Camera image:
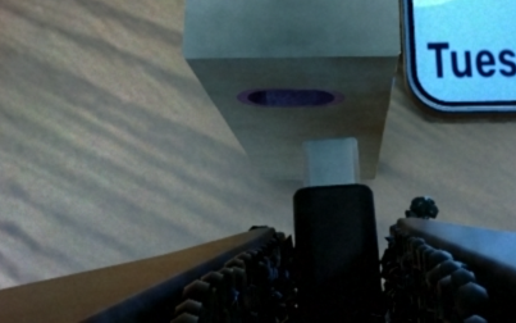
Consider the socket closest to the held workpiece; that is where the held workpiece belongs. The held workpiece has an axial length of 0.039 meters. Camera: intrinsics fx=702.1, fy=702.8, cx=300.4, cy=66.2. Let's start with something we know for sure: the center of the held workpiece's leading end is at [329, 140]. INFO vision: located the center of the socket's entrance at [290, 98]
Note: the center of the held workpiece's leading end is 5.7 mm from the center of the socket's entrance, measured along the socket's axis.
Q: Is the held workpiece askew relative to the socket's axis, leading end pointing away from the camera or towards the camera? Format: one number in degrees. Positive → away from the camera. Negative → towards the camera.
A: 6
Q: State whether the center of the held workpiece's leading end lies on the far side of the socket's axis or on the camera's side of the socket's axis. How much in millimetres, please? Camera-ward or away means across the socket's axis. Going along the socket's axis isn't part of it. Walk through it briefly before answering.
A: Leading end at [329, 140], socket at [290, 98]
Gap along the axis ≈ 5.7 mm
Pushed straight in, it lands at [328, 104]
Its miss has a component of 5.8 px away from the camera
Scale that way ≈ 1.87 px/mm
Offset = 5.8 / 1.87 = 3.1 mm
Final answer: 3.1 mm to the far side
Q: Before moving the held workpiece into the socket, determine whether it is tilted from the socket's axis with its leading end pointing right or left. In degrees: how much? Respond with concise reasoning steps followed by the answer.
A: Leading end at [329, 140]
20 mm back along its center line: [338, 278]
If it were straight, that would be at [329, 279]
The difference has a component of 8.7 px right
At about 7.17 px/mm, that's 8.7 / 7.17 = 1.2 mm
Its tail end leans asin(1.2 / 20) = 3° that way, so its leading end points left
Final answer: 3 degrees left
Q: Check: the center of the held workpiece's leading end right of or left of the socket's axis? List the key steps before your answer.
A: Leading end at [329, 140], socket at [290, 98]
Gap along the axis ≈ 5.7 mm
Pushed straight in, it lands at [328, 104]
Its miss has a component of 38.1 px right
Scale that way ≈ 6.63 px/mm
Offset = 38.1 / 6.63 = 5.7 mm
Final answer: Right
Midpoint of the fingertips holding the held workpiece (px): [337, 269]
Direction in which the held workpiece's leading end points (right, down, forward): [-0.05, -0.91, 0.42]
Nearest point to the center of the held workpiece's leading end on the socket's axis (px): [290, 135]
